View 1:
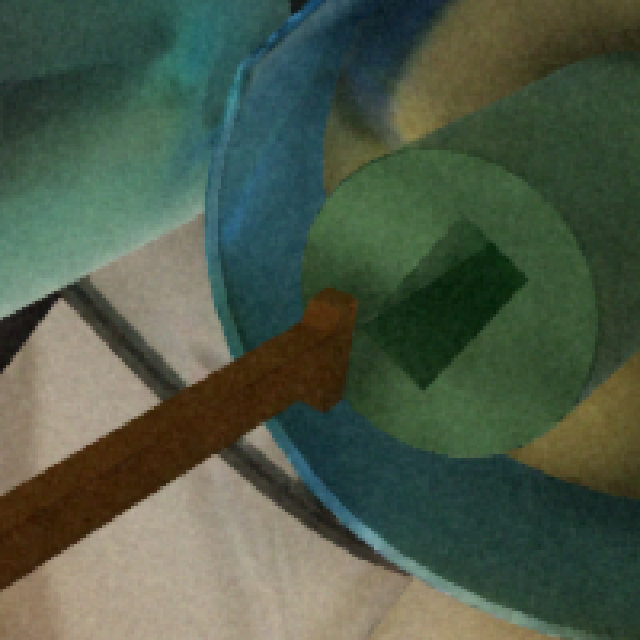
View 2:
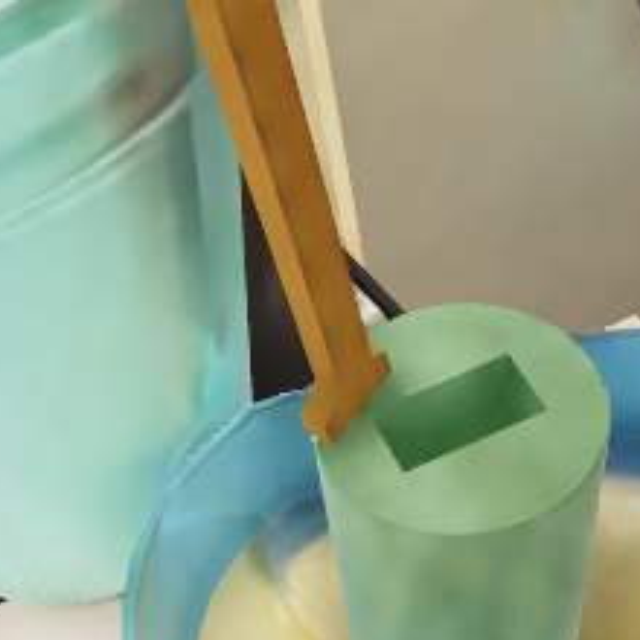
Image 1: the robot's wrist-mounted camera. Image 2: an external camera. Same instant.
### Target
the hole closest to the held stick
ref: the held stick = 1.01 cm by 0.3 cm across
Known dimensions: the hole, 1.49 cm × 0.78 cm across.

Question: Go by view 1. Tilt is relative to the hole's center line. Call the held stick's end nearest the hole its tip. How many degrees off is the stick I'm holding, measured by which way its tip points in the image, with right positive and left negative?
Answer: 4.8°
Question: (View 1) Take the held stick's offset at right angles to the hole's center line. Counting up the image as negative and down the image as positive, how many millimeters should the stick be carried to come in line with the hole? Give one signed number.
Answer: -4 mm
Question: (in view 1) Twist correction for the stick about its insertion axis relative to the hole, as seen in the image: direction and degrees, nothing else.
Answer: clockwise 29.0°
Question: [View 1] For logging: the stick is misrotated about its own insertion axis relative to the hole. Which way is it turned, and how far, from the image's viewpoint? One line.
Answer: counterclockwise 29.0 degrees
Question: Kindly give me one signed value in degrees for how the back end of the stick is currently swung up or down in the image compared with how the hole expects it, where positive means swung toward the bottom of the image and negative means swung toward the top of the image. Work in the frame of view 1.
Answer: +3.1°
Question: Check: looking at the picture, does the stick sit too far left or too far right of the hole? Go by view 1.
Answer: Too far left
